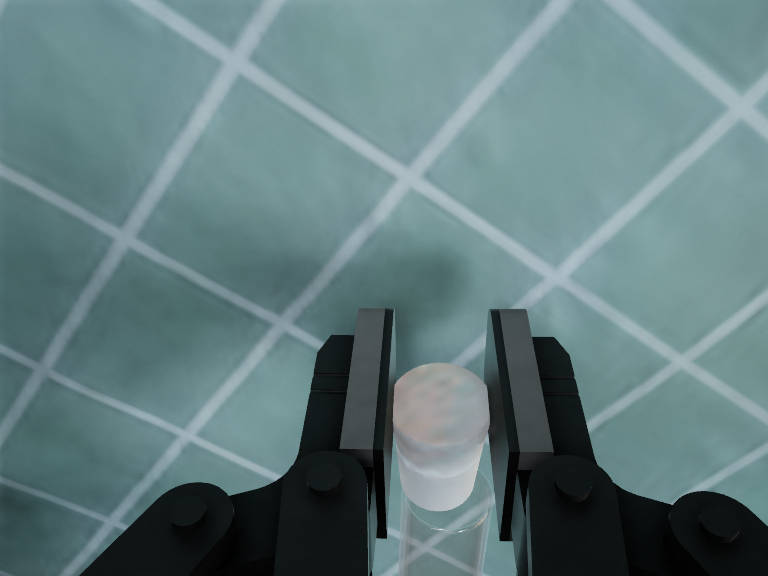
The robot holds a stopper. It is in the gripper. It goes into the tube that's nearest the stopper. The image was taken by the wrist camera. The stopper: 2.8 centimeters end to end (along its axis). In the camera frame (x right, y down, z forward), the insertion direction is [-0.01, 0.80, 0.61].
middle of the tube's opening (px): x=447, y=492
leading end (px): x=437, y=479
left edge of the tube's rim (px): x=405, y=488
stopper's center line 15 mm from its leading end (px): x=439, y=440
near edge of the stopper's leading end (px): x=434, y=512
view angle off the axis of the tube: 38°
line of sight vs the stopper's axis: 31°
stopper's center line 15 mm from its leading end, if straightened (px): x=441, y=431
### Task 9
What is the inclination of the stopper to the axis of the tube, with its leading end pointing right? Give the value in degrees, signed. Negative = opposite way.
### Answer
+1
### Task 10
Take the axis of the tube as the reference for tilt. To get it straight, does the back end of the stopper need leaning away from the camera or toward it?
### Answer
Away from the camera
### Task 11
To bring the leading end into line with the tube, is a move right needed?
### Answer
yes
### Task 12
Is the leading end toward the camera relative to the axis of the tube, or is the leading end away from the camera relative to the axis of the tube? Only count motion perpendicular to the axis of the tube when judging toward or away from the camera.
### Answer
away
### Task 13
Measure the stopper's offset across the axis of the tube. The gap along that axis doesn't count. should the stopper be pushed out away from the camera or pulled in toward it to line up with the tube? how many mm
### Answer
pulled in toward the camera, 1.6 mm
